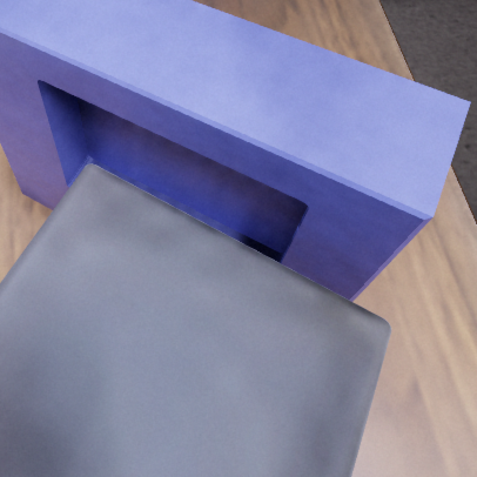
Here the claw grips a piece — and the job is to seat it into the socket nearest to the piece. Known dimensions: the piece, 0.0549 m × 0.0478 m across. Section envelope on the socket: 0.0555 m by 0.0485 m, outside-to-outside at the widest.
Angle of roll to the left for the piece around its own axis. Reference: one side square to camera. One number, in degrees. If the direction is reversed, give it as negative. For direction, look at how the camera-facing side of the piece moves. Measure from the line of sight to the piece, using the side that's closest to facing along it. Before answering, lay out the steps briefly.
Across its leading end, its midline runs from (86, 218) to (340, 363)
Square to the camera, that would run from (86, 218) to (340, 363)
So it's rolled about 0°
So: 0

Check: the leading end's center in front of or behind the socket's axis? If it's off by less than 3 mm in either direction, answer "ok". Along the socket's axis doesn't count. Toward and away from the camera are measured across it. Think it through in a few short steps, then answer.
Leading end at (204, 286), socket at (160, 194)
Gap along the axis ≈ 12.7 mm
Pushed straight in, it lands at (231, 232)
Its miss has a component of 2.0 px toward the viewer
Scale that way ≈ 1.82 px/mm
Offset = 2.0 / 1.82 = 1.1 mm
So: ok

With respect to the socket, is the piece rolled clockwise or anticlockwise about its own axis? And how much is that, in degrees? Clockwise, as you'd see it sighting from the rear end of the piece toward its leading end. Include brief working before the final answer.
Across its leading end, its midline runs from (86, 218) to (340, 363)
Matched to the socket, that would run from (86, 223) to (343, 360)
So it's rolled about 4° clockwise
So: 4° clockwise

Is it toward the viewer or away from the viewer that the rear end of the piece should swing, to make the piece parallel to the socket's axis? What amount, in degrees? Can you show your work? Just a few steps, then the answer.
If it were straight, the piece would be seen about 73° from end-on
It's seen about 66° from end-on
Its rear end leans 73 - 66 = 7° toward the viewer, so its leading end points away from the viewer
So: 7° away

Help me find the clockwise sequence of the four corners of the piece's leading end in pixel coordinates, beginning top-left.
(88, 157), (397, 321), (300, 392), (84, 264)

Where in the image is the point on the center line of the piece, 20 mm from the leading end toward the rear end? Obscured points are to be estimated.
(157, 380)

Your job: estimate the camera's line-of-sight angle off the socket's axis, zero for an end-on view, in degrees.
68

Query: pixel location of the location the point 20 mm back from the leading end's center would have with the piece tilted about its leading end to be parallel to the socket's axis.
(155, 381)
